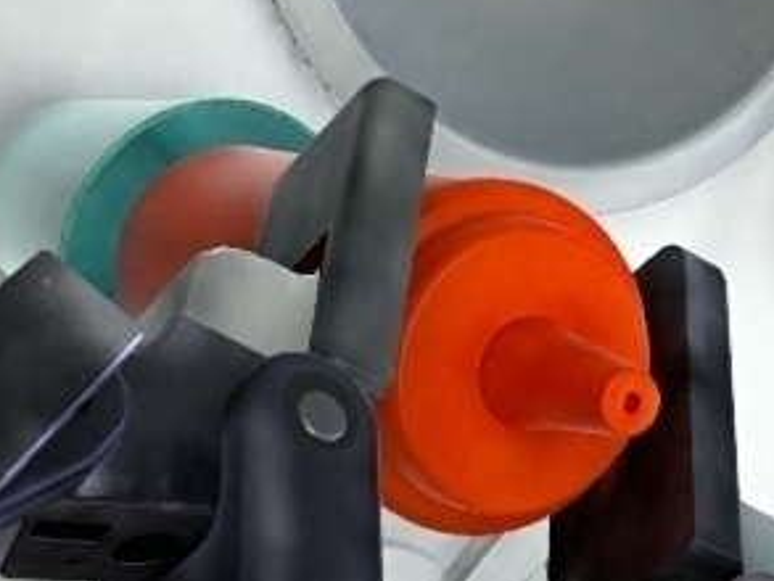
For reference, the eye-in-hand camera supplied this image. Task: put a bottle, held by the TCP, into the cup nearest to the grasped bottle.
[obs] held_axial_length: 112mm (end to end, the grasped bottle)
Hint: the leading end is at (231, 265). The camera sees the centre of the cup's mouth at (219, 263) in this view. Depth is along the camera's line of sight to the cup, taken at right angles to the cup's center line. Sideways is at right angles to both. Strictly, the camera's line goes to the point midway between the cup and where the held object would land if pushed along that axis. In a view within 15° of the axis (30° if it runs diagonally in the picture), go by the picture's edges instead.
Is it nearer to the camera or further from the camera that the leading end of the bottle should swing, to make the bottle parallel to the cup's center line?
nearer
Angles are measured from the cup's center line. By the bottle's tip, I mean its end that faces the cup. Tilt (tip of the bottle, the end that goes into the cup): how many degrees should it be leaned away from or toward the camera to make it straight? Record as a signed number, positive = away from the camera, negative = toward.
-7°
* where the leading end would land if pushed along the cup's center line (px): (221, 261)
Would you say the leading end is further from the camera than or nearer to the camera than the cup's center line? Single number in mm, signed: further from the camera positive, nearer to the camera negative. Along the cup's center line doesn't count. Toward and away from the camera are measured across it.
0.1
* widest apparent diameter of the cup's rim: 315 px
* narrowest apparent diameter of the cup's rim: 285 px
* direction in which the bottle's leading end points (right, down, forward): [-0.39, -0.08, 0.92]
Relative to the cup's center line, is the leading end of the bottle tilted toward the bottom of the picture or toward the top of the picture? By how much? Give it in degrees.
down, 1°
